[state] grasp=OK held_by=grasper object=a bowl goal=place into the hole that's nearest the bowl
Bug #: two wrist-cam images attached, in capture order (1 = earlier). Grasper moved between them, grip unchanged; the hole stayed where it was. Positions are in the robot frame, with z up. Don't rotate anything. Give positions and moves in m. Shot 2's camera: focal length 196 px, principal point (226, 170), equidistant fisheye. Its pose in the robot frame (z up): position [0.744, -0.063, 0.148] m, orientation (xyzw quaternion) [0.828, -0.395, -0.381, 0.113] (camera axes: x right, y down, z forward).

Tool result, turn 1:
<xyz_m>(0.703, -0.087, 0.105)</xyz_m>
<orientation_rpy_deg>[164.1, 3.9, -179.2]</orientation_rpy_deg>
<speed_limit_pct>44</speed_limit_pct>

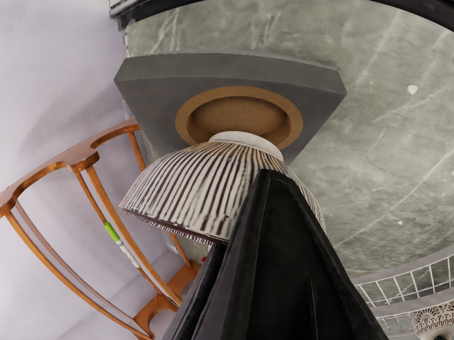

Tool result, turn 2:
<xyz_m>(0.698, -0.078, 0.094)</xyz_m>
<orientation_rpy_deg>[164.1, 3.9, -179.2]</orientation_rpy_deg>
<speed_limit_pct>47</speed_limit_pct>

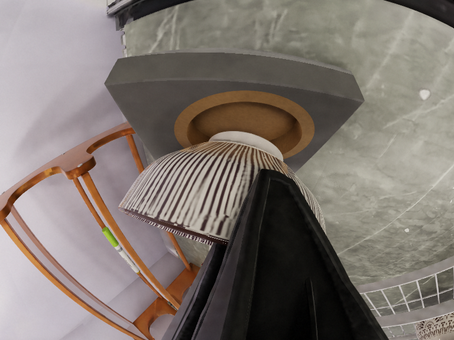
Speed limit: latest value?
47%
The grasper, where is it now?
(0.698, -0.078, 0.094)
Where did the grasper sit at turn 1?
(0.703, -0.087, 0.105)
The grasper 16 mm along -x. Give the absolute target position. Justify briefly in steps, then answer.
Now at (0.698, -0.078, 0.094)
Move by (-0.016, 0.000, 0.000)
x: 0.698 - 0.016 = 0.682
y: -0.078 + 0.000 = -0.078
z: 0.094 + 0.000 = 0.094
Final answer: (0.682, -0.078, 0.094)
